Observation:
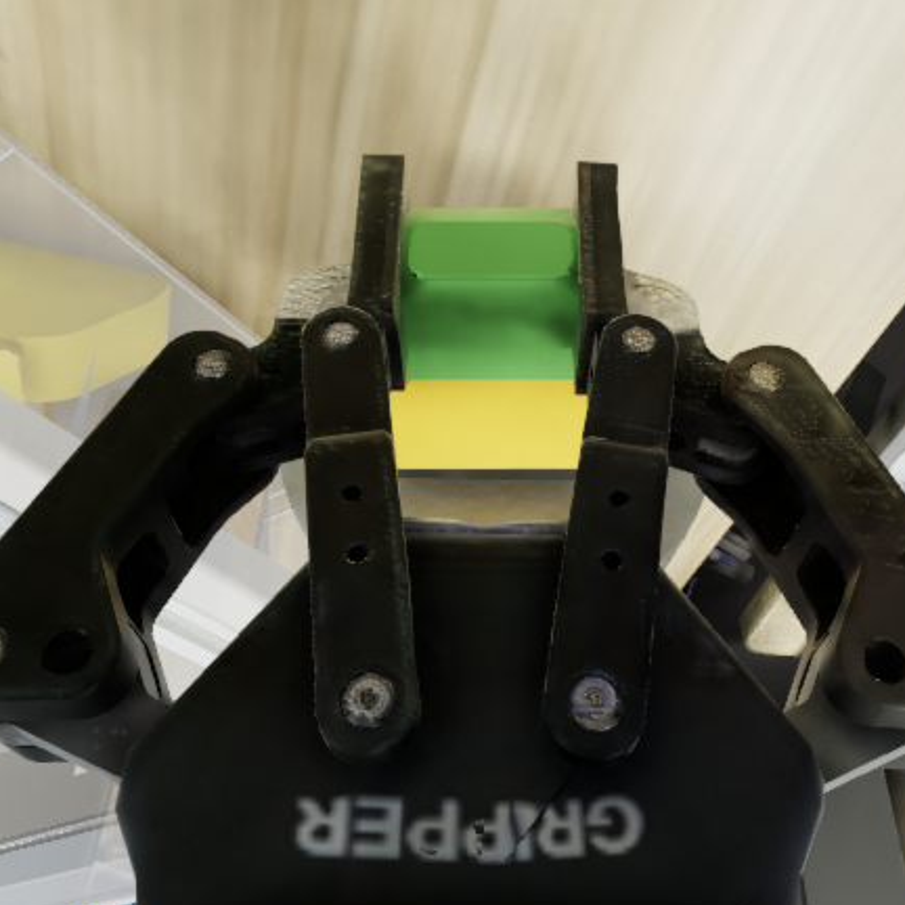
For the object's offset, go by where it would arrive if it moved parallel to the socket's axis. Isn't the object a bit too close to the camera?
Yes
